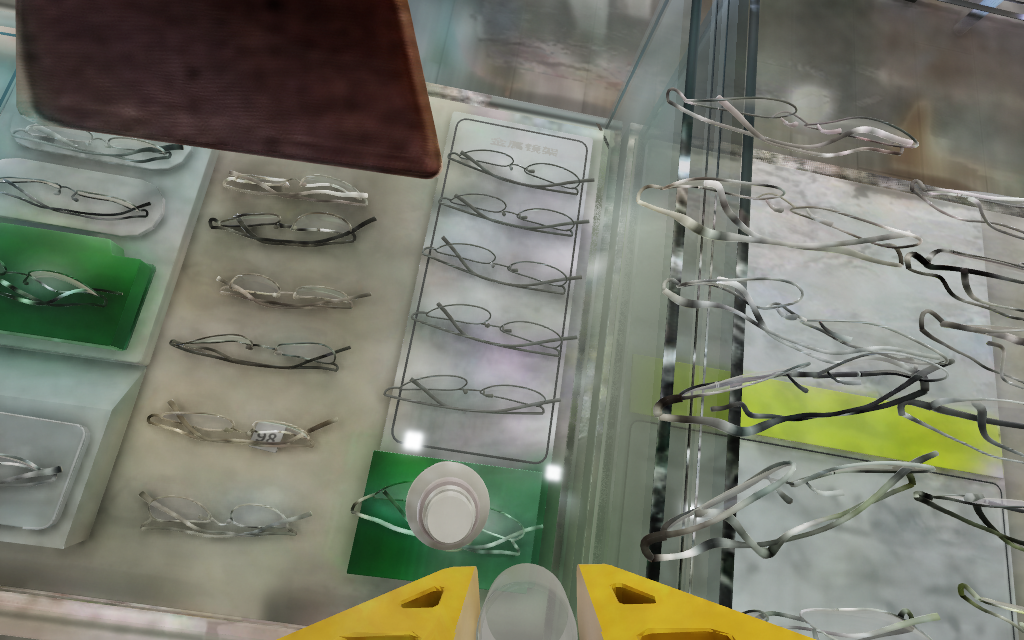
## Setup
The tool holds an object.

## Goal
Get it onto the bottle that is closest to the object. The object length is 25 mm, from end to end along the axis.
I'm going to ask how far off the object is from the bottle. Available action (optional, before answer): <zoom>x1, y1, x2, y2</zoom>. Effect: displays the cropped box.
<zoom>390, 350, 680, 640</zoom>
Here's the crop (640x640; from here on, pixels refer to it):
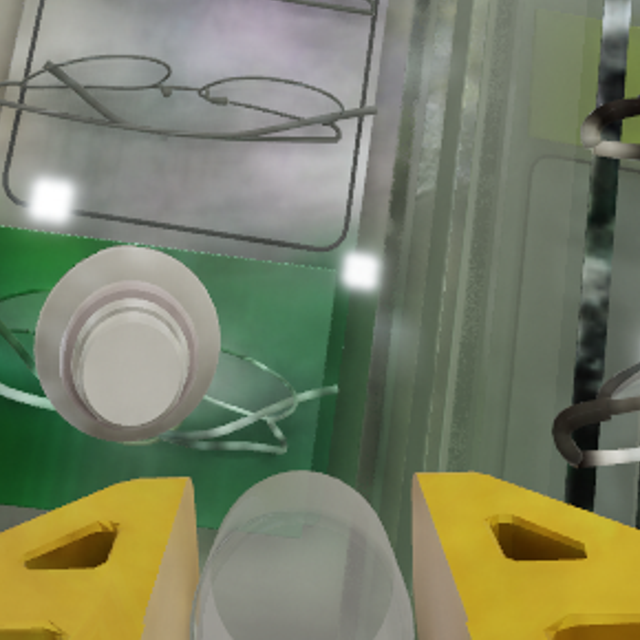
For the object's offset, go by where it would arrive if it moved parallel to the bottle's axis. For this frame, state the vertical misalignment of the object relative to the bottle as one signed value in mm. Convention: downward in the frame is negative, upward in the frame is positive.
-13.7 mm
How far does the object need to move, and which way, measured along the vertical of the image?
13.7 mm toward the top
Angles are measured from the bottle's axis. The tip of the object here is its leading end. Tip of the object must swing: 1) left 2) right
1
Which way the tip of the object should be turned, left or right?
It should be turned to the left.
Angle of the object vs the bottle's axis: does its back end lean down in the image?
no
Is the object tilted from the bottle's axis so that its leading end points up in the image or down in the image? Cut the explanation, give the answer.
down
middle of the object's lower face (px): (302, 570)
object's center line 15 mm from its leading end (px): (301, 604)
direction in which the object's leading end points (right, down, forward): [0.03, 0.33, 0.94]
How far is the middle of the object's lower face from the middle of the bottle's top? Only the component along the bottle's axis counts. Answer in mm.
Can't tell exactly from nearly end-on: roughly 25 to 41 mm. A look from the side would help.
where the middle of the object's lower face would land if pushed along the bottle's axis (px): (263, 496)
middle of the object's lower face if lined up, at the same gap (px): (130, 409)
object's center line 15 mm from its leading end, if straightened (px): (328, 621)
